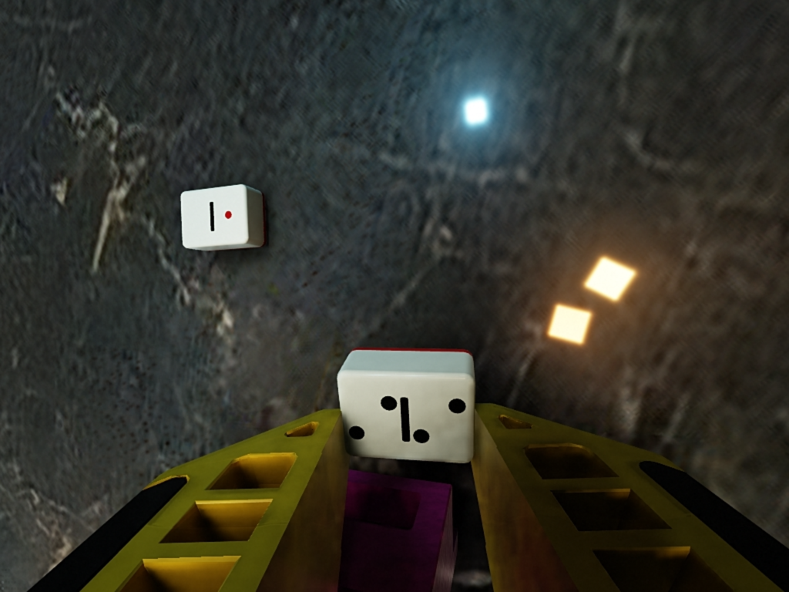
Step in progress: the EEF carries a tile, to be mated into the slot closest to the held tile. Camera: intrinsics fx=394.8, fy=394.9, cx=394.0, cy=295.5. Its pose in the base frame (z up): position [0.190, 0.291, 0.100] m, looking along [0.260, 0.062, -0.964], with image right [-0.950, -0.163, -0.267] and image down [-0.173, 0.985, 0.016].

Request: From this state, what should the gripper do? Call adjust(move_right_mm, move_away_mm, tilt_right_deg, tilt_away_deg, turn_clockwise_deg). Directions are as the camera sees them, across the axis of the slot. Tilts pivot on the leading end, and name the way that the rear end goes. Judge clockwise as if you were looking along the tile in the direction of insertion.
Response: adjust(-12.3, 14.2, 1, 5, 6)
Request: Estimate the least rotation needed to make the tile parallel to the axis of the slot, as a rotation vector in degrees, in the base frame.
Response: [5, 1, 1]
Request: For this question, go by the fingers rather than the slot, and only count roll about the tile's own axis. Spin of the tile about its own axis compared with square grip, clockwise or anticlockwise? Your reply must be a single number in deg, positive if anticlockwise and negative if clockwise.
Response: -8.1
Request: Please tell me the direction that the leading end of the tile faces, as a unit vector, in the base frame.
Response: [-0.13, 0.95, -0.29]
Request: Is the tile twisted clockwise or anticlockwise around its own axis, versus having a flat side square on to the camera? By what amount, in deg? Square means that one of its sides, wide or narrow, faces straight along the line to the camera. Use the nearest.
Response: 8.2 deg clockwise
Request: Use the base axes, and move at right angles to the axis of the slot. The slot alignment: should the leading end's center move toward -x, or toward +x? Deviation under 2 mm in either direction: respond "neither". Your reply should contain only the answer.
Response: +x
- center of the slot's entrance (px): (366, 502)
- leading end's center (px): (410, 442)
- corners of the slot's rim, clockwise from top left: (329, 478), (422, 493), (411, 530), (307, 511)
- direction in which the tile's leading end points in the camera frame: [0.05, 0.95, 0.30]
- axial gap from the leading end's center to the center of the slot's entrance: 27 mm
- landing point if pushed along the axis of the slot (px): (414, 539)
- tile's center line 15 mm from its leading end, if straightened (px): (408, 383)
